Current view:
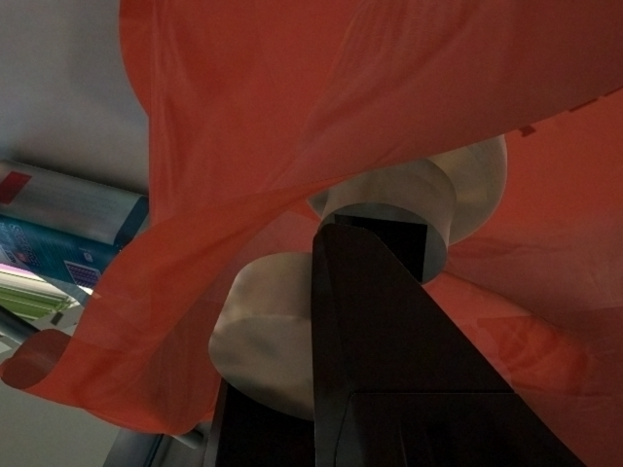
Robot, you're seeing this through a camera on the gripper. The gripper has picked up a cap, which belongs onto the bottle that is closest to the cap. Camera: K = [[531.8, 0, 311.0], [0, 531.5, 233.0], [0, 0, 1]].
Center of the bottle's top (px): (379, 250)
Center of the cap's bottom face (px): (323, 315)
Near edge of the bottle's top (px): (392, 205)
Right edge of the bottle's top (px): (444, 266)
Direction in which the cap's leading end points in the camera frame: [0.23, -0.72, 0.66]
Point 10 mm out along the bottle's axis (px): (372, 283)
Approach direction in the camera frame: [0.25, -0.73, 0.64]
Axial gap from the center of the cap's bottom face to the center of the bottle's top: 23.4 mm
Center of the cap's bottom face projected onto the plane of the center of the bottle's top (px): (346, 233)
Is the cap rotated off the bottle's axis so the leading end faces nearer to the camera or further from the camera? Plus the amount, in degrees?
1 degree further
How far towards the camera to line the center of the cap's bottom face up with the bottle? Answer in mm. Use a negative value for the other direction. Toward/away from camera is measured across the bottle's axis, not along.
-3.0
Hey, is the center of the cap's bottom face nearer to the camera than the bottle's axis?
Yes
